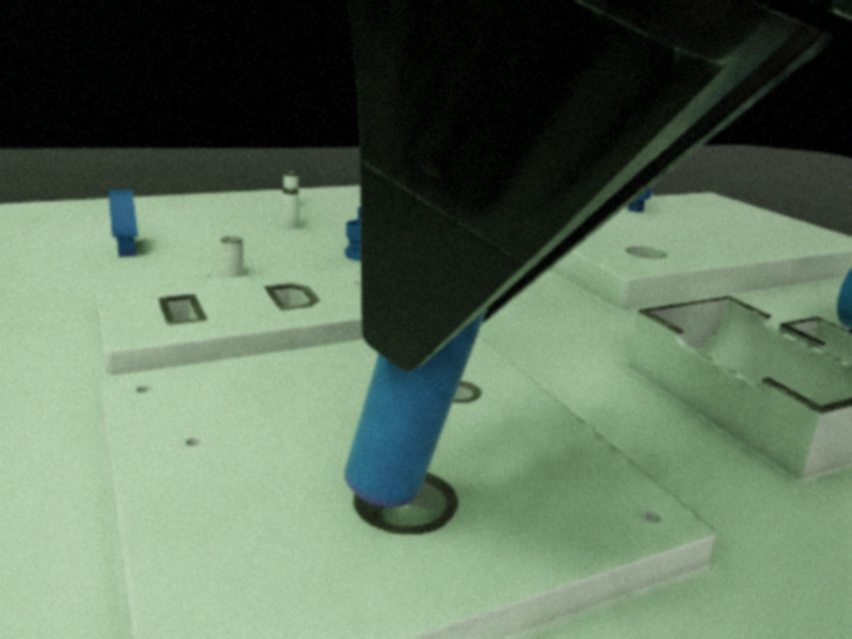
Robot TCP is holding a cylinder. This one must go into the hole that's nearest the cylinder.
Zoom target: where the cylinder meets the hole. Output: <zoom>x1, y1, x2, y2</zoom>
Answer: <zoom>260, 330, 550, 620</zoom>
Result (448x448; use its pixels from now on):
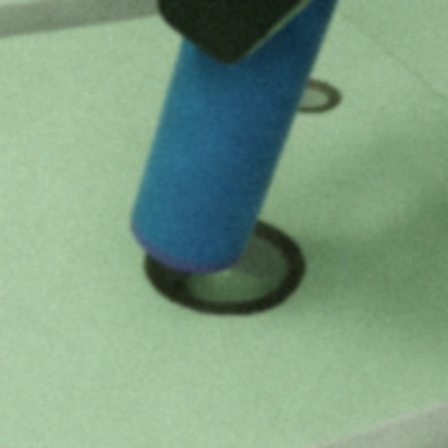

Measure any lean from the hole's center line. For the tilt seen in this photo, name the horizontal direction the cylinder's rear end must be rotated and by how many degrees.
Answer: Left, 12°

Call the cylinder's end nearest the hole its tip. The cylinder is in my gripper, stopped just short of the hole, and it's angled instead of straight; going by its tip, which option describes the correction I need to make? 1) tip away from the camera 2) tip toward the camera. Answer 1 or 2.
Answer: 2

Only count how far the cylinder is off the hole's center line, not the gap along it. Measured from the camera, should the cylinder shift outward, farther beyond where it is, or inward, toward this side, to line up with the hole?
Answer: Outward

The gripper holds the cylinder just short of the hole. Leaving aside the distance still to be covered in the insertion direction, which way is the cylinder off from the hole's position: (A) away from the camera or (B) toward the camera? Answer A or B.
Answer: B

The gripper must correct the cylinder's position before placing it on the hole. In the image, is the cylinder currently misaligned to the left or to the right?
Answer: To the left

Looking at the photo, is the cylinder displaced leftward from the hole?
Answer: Yes
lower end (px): (188, 231)
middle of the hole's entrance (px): (225, 261)
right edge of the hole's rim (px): (288, 264)
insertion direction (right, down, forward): [-0.06, 0.92, 0.40]
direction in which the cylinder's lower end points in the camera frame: [-0.27, 0.84, 0.47]
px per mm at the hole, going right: 7.4
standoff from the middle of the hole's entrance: 6.1 mm
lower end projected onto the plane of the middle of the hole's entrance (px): (187, 268)
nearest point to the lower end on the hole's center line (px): (227, 224)
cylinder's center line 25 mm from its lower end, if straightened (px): (194, 63)
